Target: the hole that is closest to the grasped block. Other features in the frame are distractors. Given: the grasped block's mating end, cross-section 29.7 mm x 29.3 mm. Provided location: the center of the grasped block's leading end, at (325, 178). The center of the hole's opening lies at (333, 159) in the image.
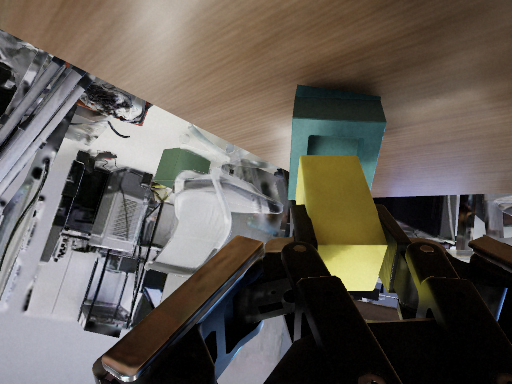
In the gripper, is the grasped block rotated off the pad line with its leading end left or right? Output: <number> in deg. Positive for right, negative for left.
-1

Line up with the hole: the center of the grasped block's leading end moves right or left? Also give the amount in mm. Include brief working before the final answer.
Leading end at (325, 178), hole at (333, 159)
Gap along the axis ≈ 25.2 mm
Pushed straight in, it lands at (324, 151)
Its miss has a component of 8.0 px left
Scale that way ≈ 1.77 px/mm
Offset = 8.0 / 1.77 = 4.5 mm
Final answer: 4.5 mm right

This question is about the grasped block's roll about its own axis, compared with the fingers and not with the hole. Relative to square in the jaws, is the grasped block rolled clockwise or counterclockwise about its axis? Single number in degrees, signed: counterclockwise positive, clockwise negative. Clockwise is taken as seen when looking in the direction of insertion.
-1

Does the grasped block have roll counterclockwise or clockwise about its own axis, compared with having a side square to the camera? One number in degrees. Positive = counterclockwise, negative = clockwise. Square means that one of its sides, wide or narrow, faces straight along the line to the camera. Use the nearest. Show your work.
Across its leading end, its midline runs from (297, 178) to (353, 178)
Square to the camera, that would run from (297, 184) to (353, 171)
So it's rolled about 17° clockwise
Final answer: -17

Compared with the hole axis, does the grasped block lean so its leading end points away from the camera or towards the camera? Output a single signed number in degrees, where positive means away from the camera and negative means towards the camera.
-2

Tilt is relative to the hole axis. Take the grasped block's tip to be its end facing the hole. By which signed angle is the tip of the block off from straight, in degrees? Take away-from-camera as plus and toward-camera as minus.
-2°

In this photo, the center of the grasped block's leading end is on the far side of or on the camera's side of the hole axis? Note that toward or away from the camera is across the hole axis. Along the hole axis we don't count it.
camera's side

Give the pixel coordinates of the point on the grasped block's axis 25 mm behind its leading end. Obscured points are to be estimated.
(332, 211)

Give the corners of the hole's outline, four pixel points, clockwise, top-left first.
(308, 134), (365, 138), (355, 182), (304, 179)

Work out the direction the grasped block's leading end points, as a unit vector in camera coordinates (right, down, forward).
[0.00, -0.65, 0.76]

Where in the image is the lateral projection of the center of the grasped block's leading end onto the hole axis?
(334, 186)

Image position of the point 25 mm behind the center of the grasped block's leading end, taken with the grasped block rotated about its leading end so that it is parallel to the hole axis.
(325, 210)
